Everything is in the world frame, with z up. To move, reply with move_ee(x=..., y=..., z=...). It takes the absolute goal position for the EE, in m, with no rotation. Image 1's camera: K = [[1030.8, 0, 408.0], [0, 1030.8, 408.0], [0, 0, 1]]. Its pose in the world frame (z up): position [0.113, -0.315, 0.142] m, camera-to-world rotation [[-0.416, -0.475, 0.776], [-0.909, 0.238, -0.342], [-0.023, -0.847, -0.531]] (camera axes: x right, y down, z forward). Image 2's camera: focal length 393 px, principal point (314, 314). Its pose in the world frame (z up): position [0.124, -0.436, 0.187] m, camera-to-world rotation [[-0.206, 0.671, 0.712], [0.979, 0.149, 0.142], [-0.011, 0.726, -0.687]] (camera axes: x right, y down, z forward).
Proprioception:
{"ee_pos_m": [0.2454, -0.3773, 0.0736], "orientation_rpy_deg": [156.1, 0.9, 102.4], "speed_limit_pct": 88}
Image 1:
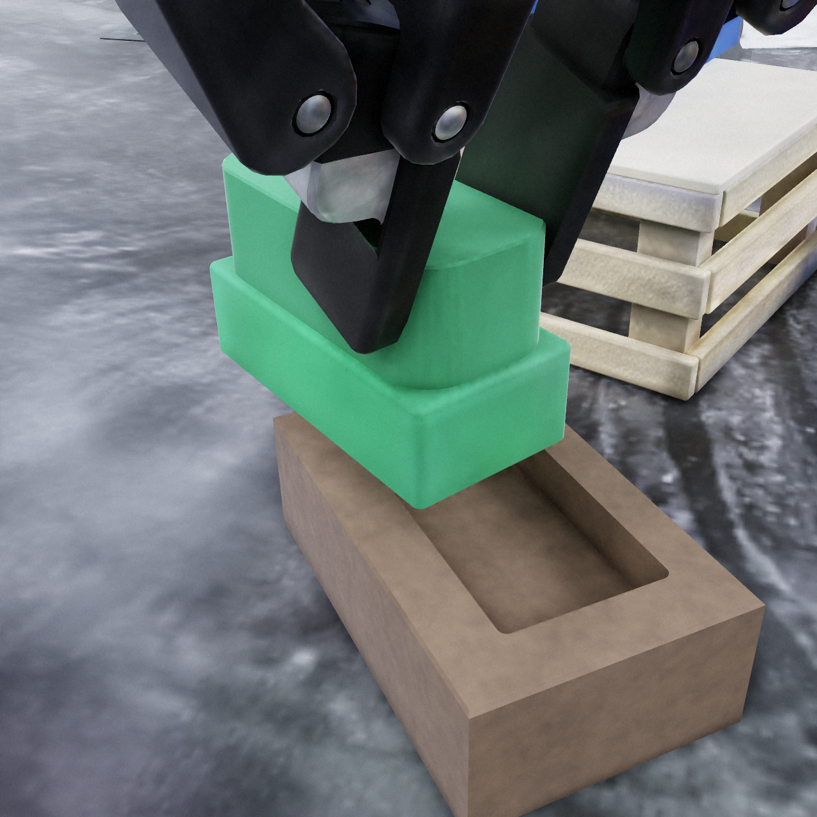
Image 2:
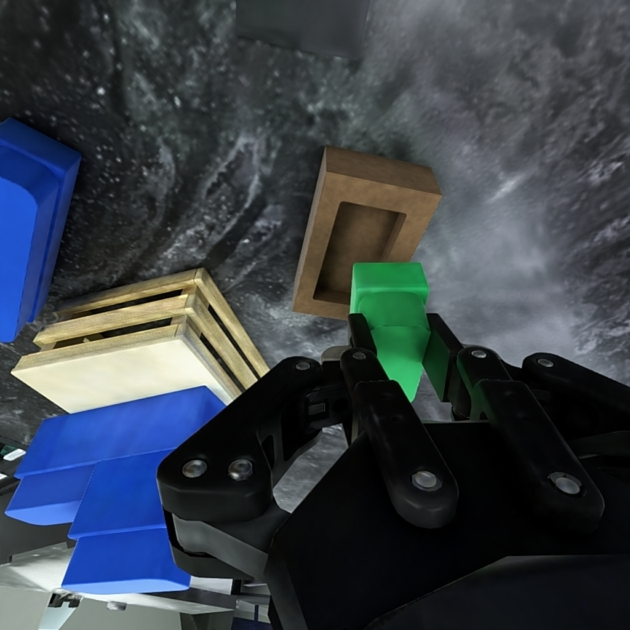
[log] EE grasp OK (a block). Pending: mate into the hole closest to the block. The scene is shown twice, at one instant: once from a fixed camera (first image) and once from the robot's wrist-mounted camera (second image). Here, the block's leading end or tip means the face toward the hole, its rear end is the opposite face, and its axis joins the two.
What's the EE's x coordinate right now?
0.2454
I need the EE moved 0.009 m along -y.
move_ee(x=0.2454, y=-0.3863, z=0.0736)
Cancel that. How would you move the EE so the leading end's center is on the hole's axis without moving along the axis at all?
move_ee(x=0.2315, y=-0.3936, z=0.0736)
